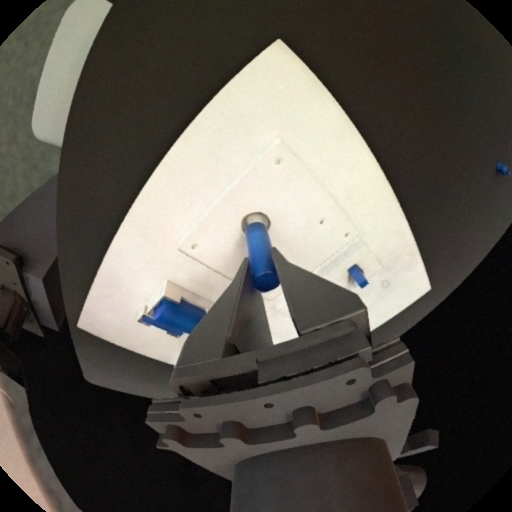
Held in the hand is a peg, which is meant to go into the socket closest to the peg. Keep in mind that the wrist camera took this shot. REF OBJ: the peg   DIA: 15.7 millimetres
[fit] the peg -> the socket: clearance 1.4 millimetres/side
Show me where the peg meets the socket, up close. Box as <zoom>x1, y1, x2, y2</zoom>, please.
<zoom>170, 170, 300, 300</zoom>
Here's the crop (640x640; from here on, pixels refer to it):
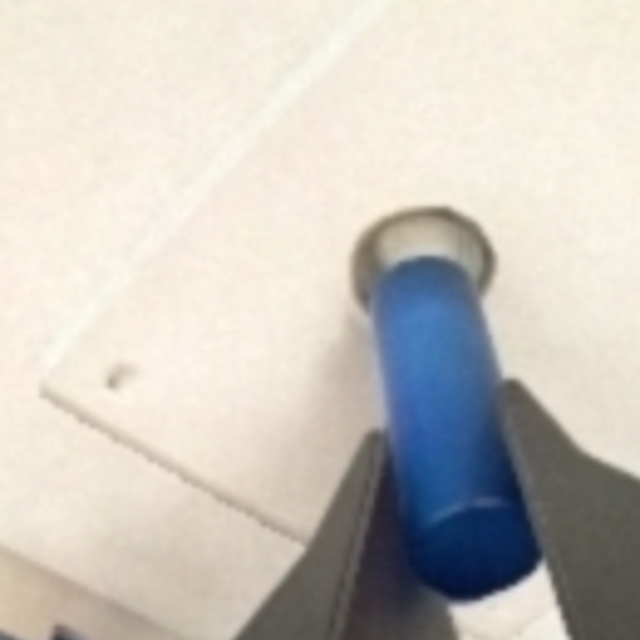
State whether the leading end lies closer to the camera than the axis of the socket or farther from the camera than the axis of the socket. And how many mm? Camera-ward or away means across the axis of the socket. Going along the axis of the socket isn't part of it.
Closer, 1.8 mm
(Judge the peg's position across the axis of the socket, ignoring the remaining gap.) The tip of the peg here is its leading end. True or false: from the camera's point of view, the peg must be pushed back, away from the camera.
True
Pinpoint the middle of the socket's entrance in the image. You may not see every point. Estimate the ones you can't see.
(420, 269)
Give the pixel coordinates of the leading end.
(423, 300)
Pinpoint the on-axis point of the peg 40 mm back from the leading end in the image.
(466, 495)
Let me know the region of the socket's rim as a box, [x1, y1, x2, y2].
[359, 216, 481, 320]
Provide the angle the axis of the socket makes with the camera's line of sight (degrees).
34°
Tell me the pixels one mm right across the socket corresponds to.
6.7
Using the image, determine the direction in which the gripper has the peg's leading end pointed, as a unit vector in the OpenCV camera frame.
[-0.12, -0.64, 0.76]
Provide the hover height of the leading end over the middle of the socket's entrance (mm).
10.6 mm
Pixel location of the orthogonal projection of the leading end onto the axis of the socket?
(429, 310)
